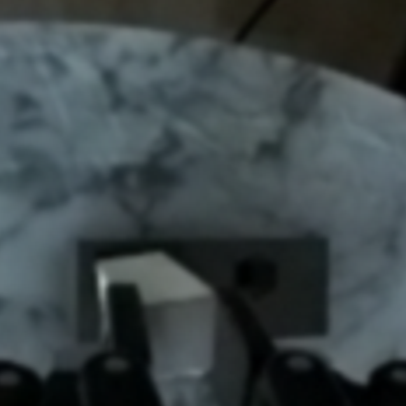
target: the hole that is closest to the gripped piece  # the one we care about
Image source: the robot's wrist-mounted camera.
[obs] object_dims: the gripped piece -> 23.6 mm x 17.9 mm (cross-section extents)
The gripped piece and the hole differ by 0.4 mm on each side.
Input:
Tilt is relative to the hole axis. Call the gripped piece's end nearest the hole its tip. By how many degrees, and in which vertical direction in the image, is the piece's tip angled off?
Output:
5° up

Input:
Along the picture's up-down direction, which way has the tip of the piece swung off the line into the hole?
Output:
Upward

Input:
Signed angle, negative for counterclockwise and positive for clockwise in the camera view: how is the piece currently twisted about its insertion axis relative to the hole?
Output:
-7°

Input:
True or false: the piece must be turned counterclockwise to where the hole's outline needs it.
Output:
False

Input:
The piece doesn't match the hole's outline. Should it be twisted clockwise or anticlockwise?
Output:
clockwise

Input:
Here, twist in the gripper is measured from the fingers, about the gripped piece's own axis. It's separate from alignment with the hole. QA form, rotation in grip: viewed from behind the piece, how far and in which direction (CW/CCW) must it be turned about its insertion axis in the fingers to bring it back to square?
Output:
9° CW

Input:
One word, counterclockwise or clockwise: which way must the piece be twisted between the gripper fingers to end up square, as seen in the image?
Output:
clockwise

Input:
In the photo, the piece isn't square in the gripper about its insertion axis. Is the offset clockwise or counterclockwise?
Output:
Counterclockwise

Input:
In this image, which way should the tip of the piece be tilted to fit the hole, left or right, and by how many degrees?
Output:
Left, 6 degrees
